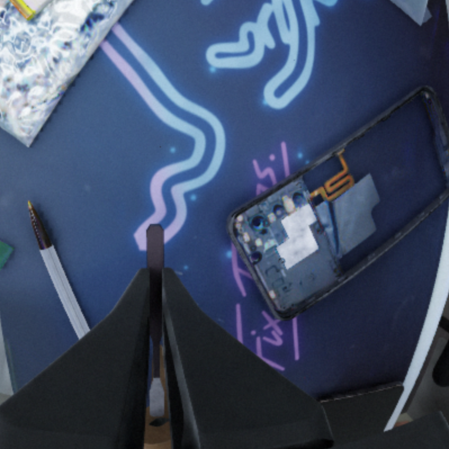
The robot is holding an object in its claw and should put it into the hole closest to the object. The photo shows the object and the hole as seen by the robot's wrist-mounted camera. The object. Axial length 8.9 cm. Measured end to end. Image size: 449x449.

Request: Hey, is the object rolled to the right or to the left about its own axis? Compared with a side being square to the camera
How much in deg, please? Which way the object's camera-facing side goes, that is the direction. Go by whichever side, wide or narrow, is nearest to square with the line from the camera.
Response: Hard to tell from this view: probably between 3° left and 25° right. A closer look or another angle would help.

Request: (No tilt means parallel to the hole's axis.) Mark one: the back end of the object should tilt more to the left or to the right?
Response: left

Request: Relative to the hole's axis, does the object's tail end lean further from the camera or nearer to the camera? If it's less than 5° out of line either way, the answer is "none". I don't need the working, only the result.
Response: nearer

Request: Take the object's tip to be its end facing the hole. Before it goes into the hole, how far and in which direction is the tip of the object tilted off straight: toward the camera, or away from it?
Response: 10° away from the camera

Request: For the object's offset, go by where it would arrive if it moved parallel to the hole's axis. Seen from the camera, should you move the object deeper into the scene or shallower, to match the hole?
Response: Shallower

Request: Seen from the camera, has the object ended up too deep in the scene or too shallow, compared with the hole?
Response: Too deep

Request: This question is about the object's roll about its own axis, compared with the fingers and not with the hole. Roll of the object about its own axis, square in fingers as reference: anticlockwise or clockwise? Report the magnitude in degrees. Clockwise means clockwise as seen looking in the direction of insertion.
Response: Unclear from this view: somewhere between 17° clockwise and 11° anticlockwise. A closer look or another angle would help.
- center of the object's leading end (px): (157, 416)
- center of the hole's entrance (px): (159, 422)
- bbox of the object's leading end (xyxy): [150, 415, 164, 416]
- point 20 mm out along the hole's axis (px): (142, 391)
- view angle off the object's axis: 40°
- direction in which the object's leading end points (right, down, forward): [0.00, 0.98, 0.17]
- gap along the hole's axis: 1.8 mm
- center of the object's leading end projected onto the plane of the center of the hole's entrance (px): (158, 418)
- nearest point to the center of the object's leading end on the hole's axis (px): (157, 419)
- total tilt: 19°
